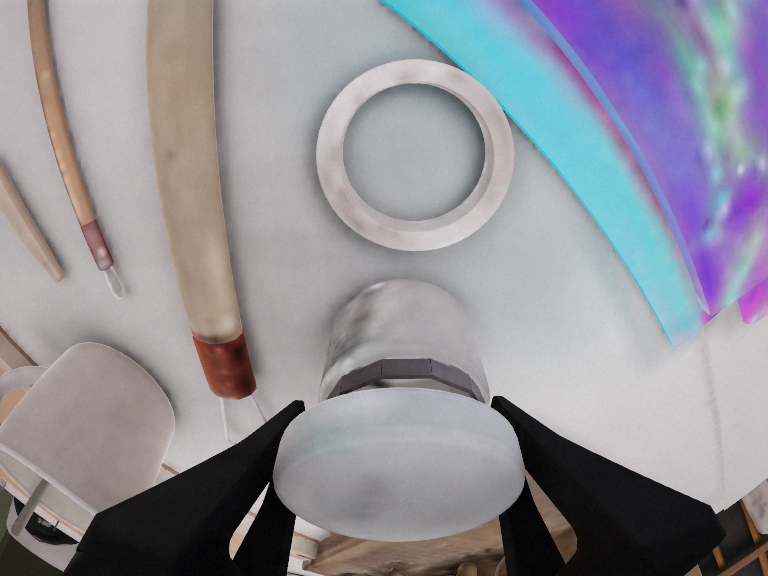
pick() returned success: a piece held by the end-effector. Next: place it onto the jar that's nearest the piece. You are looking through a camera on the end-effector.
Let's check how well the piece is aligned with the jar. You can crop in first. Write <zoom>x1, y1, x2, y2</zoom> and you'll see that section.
<zoom>220, 190, 600, 570</zoom>
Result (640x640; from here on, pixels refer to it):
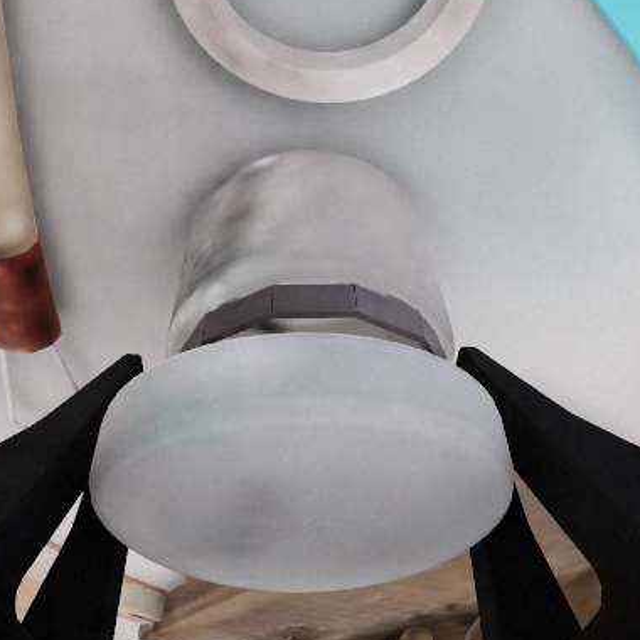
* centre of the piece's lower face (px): (301, 466)
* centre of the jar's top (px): (311, 408)
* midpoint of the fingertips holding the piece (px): (298, 380)
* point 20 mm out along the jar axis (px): (314, 497)
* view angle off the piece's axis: 59°
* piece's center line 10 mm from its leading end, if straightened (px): (302, 523)
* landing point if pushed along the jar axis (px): (299, 358)
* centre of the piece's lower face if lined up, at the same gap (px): (314, 510)
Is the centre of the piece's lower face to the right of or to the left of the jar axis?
left
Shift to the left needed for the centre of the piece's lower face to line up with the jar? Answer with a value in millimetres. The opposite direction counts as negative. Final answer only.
-1.9
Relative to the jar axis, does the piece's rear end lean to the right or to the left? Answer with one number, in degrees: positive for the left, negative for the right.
0
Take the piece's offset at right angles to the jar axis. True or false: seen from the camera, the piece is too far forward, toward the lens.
True
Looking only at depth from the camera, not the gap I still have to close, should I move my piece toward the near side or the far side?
Toward the far side.
